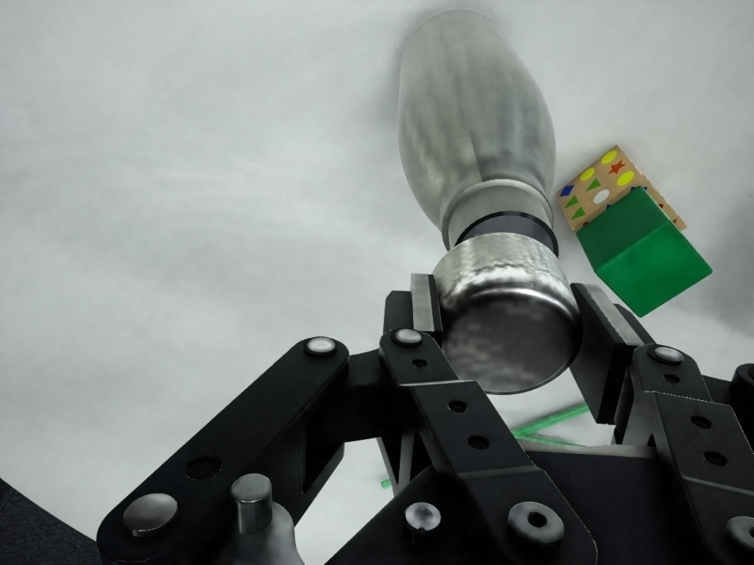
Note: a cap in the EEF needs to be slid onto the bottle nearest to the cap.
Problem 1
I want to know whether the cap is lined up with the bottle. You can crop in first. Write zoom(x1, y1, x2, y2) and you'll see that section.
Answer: zoom(380, 150, 630, 400)
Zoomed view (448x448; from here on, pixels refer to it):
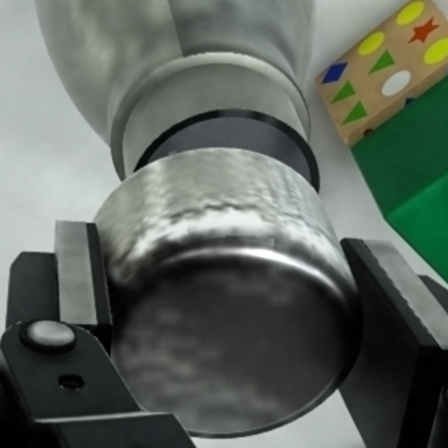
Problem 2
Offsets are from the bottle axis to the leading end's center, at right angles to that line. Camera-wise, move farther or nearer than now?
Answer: Nearer
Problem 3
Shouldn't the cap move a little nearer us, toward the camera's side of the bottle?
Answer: Yes
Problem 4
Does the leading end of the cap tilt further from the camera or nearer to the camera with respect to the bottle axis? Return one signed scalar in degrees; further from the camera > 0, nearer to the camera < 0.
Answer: -1
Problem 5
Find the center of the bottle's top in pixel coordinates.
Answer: (223, 193)
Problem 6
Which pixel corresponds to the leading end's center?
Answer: (205, 247)
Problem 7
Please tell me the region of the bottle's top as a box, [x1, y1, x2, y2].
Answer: [129, 109, 319, 269]
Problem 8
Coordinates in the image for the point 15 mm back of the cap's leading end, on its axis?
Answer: (217, 304)
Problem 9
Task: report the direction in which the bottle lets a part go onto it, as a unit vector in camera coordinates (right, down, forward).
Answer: [0.04, -0.56, 0.83]
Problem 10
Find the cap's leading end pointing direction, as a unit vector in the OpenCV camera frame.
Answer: [0.04, -0.57, 0.82]
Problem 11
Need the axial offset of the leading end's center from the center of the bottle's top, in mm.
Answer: 10.8
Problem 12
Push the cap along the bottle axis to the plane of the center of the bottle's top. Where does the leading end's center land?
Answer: (197, 211)
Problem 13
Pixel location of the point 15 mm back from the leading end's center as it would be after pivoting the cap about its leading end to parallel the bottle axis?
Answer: (217, 303)
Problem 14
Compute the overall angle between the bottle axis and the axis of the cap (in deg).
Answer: 1
